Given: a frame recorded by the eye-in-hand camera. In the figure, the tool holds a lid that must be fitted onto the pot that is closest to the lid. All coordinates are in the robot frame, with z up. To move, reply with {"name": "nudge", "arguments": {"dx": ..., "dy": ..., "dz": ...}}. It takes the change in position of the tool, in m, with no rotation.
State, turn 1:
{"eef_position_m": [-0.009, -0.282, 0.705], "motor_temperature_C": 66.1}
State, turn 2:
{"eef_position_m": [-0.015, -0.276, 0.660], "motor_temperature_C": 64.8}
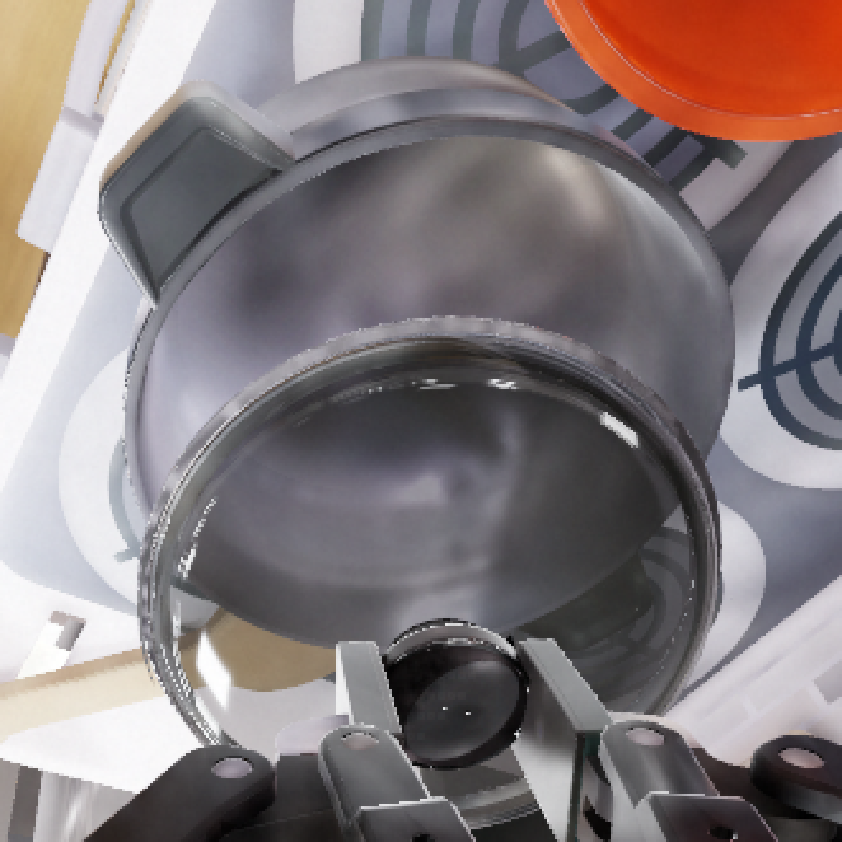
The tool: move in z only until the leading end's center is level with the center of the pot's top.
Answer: {"name": "nudge", "arguments": {"dx": 0.000, "dy": 0.000, "dz": -0.016}}
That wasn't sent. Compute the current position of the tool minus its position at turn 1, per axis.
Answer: [-0.006, 0.006, -0.045]
